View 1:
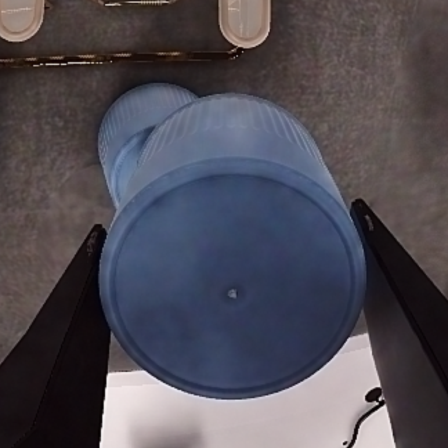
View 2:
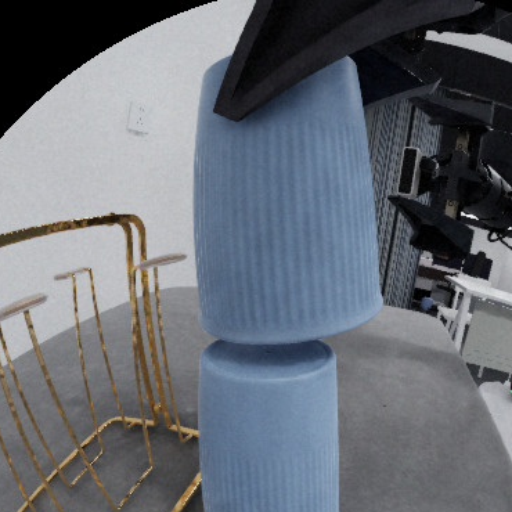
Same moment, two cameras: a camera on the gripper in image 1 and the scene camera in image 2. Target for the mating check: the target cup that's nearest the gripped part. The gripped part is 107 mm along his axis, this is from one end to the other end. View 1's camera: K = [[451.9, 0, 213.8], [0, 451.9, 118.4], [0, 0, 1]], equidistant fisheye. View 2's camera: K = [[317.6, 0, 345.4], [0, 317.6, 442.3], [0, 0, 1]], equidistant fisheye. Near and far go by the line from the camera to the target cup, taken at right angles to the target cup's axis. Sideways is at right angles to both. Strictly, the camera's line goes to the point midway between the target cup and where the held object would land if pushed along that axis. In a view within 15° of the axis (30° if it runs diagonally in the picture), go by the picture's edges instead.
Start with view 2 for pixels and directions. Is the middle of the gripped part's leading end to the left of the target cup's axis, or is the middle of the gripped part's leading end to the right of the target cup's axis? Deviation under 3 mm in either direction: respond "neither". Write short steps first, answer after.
Leading end at (289, 301), target cup at (268, 350)
Gap along the axis ≈ 15.9 mm
Pushed straight on, it lands at (287, 333)
Its miss has a component of 19.2 px to the right
Scale that way ≈ 2.24 px/mm
Offset = 19.2 / 2.24 = 8.6 mm
Answer: Right
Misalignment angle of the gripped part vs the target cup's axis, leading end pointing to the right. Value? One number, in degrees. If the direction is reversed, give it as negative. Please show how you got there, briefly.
Leading end at (289, 301)
50 mm back along its center line: (283, 193)
If it were straight, that would be at (299, 194)
The difference has a component of 16.8 px to the left
At about 2.43 px/mm, that's 16.8 / 2.43 = 6.9 mm
Its back end leans asin(6.9 / 50) = 8° that way, so its leading end points to the right
Answer: 8
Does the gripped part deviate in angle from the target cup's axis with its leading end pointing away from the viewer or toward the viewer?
Away
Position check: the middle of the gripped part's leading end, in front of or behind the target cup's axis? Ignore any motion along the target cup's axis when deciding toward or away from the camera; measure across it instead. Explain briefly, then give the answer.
View 2: leading end at (289, 301), target cup at (268, 350)
View 1: leading end at (230, 191), target cup at (170, 184)
Let g be the gap along the axis, d the offset away from view 2's camera, and s the offset to the right in view 2
s ≈ 8.5 mm
In view 2 it looks 23.0 mm out along the axis: 0.93 g + 0.36 d - 0.01 s = 23.0
In view 1 it looks 23.7 mm across the axis (right is positive): 1.0 d + 0.1 s = 23.7
Solving: g = 16.0 mm, d = 22.8 mm
Answer: Behind
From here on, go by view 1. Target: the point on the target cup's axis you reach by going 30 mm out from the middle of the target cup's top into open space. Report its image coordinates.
(176, 203)
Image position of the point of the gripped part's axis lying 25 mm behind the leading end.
(230, 204)
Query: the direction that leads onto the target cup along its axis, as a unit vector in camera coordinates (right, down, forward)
[-0.17, -0.12, 0.98]
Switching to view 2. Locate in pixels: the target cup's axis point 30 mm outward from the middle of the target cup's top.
(270, 278)
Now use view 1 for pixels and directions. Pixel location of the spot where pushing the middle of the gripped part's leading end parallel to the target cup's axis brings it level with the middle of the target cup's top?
(223, 181)
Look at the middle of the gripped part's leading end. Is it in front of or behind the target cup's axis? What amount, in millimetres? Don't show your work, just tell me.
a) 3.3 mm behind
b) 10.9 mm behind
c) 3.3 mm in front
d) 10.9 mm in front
b
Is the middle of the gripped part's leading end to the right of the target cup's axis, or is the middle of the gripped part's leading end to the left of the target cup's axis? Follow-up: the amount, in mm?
Right, 22.0 mm
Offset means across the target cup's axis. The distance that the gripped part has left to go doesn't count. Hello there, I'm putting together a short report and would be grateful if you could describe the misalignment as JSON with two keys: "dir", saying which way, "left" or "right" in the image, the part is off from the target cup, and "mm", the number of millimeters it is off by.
{"dir": "right", "mm": 22.0}
